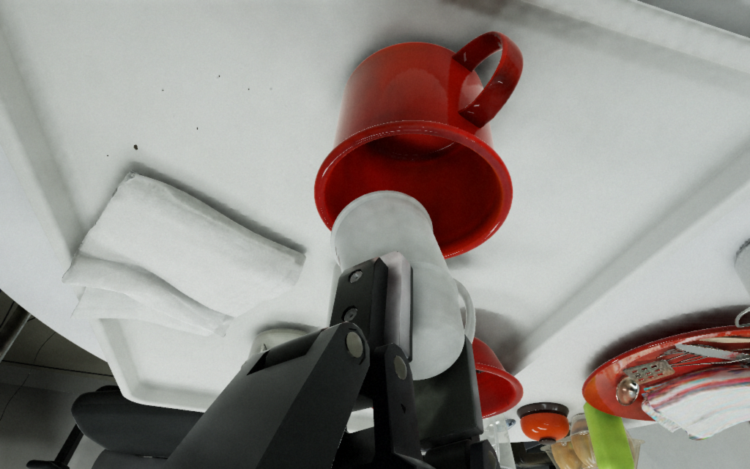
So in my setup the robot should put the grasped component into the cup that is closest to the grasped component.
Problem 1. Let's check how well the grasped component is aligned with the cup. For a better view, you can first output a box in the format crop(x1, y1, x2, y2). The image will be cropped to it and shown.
crop(160, 69, 560, 469)
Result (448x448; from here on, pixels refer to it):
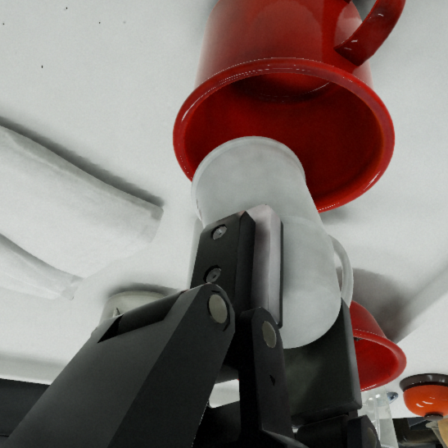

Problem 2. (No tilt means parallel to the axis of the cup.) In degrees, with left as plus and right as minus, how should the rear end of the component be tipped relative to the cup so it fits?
+13°

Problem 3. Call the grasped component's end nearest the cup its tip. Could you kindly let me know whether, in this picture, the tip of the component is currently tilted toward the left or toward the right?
The tip is tilted toward the left.

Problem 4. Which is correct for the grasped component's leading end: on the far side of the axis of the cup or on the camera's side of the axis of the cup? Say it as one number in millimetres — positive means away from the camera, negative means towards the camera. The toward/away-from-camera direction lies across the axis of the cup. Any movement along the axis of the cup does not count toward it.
0.3

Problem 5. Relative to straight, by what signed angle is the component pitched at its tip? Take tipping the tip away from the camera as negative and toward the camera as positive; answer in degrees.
-19°

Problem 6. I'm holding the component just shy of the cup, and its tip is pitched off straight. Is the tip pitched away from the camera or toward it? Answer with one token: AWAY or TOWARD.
AWAY

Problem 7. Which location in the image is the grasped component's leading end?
(248, 188)

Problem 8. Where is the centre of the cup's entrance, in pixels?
(281, 154)

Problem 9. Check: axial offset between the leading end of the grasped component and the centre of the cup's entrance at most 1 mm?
no

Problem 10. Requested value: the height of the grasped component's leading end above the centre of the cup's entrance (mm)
18.6 mm

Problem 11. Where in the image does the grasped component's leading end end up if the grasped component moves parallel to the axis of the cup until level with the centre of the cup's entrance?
(250, 154)
